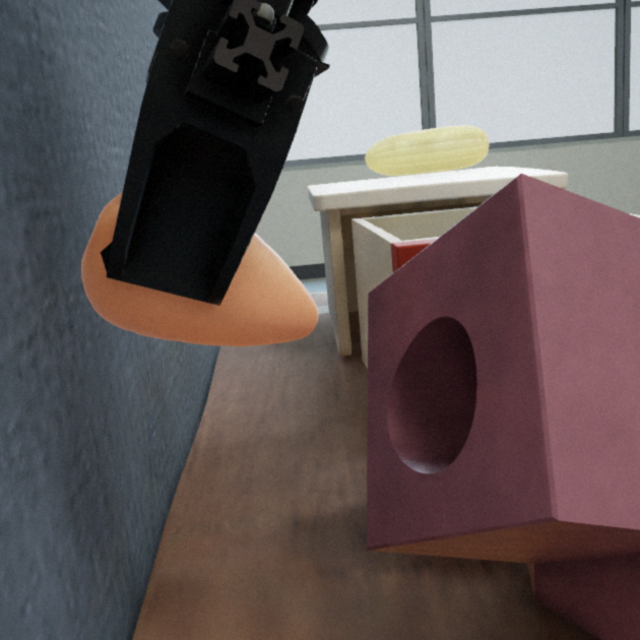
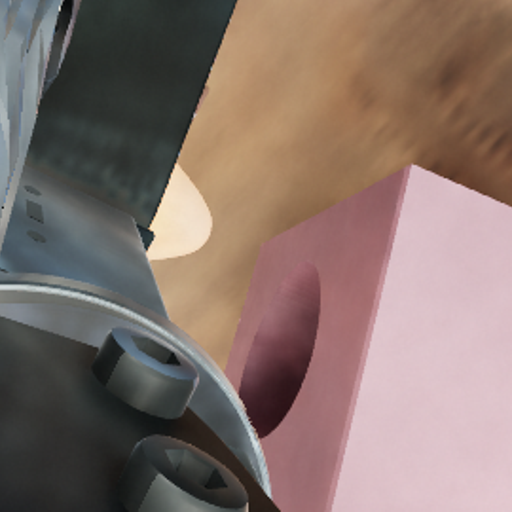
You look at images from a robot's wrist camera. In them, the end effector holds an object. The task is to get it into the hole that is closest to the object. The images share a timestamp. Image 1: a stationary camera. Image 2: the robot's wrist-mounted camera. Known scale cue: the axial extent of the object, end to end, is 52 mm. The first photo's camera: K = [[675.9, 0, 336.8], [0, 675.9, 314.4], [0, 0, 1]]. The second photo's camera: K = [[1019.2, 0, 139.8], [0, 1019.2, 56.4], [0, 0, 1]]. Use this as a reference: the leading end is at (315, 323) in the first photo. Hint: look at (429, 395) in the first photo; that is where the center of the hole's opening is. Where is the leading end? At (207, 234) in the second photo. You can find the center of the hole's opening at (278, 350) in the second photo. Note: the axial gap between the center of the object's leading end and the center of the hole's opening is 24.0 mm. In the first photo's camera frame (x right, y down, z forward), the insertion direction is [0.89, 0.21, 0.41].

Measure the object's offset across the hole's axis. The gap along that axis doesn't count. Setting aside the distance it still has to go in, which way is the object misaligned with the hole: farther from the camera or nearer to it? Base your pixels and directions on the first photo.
Farther
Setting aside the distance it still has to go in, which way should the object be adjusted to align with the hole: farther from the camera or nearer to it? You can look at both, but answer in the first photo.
Nearer
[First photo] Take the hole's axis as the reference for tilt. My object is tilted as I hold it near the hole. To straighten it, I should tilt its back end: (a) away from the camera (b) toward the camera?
b
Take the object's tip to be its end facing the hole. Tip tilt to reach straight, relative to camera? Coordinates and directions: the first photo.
1.9° away from the camera.
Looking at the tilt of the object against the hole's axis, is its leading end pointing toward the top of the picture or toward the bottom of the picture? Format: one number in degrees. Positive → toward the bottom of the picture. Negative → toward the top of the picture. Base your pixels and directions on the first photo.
8.4
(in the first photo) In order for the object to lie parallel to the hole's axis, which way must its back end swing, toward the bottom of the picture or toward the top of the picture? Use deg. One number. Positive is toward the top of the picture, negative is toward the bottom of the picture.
-8.4
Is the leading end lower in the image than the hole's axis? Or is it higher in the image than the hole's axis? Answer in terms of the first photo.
Higher
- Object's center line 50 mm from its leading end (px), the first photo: (103, 239)
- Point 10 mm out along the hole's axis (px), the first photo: (391, 387)
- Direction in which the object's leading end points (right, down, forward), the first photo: [0.86, 0.35, 0.36]
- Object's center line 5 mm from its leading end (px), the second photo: (183, 224)
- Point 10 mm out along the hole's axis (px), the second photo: (231, 330)
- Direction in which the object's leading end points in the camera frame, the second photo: [0.88, 0.42, 0.24]
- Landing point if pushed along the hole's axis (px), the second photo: (327, 284)
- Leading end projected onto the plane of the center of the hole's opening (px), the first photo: (402, 343)
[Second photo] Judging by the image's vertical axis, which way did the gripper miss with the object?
Up
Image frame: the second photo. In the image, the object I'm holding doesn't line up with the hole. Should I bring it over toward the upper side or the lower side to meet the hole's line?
lower
